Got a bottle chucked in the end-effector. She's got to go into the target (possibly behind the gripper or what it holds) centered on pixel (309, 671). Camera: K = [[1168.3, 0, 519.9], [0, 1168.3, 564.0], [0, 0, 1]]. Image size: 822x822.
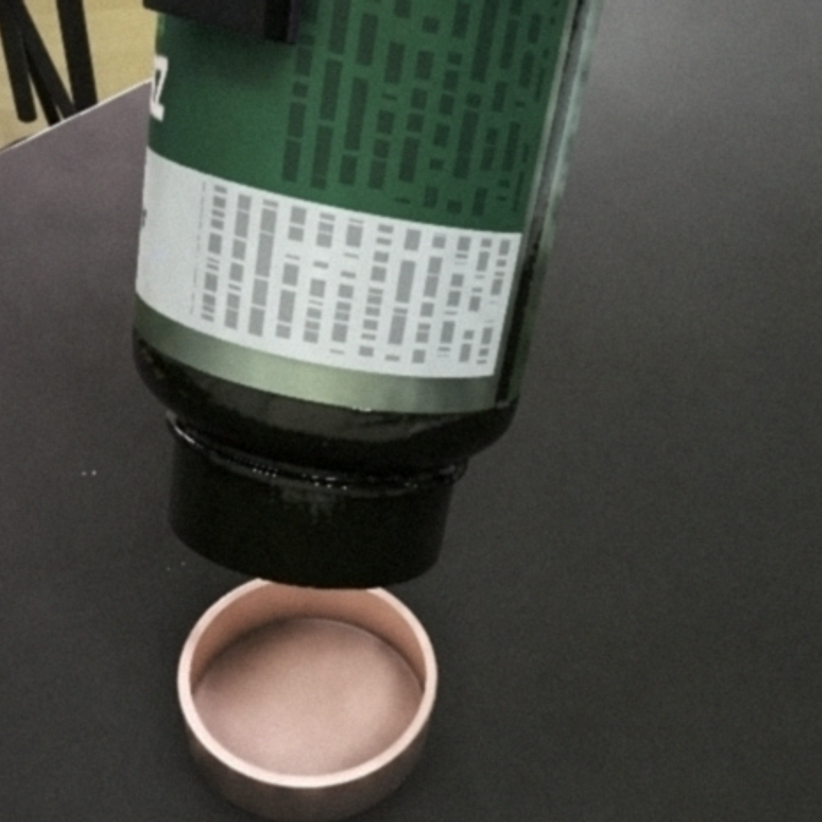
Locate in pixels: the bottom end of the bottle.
(307, 529)

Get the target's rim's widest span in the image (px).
235 px

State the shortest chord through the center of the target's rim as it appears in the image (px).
197 px

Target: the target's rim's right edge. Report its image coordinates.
(427, 669)

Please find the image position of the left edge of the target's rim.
(188, 673)

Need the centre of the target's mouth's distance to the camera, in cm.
25.0 cm

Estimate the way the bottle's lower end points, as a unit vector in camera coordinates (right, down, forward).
[-0.20, 0.90, 0.39]

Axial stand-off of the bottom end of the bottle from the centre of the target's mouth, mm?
47.3 mm

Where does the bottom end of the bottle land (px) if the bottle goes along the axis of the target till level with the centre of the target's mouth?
(307, 672)

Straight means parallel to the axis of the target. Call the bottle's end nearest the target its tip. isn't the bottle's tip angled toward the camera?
yes

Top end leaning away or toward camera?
away

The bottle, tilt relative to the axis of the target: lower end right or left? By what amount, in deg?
left, 8 deg

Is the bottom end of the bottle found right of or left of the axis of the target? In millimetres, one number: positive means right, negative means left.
-0.5
